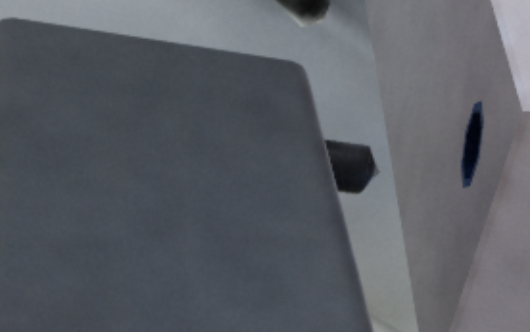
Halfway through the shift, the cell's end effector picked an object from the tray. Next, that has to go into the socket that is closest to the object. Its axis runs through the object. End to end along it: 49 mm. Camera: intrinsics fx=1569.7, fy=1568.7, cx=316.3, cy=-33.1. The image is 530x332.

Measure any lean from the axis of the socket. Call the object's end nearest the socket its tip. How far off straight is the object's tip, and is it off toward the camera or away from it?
7°, away from the camera
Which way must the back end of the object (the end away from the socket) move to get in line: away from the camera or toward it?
Away from the camera
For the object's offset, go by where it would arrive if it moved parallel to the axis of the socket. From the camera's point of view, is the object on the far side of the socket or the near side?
The far side
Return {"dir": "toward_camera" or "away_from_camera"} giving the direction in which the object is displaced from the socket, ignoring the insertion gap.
{"dir": "away_from_camera"}
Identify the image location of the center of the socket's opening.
[472, 144]
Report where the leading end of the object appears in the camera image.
[379, 171]
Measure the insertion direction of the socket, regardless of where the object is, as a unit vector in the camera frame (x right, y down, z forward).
[0.98, 0.14, 0.16]
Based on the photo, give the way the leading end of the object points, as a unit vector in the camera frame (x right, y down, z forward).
[0.95, 0.16, 0.27]
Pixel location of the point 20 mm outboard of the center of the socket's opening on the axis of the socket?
[232, 114]
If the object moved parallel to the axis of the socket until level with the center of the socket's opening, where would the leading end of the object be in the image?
[445, 180]
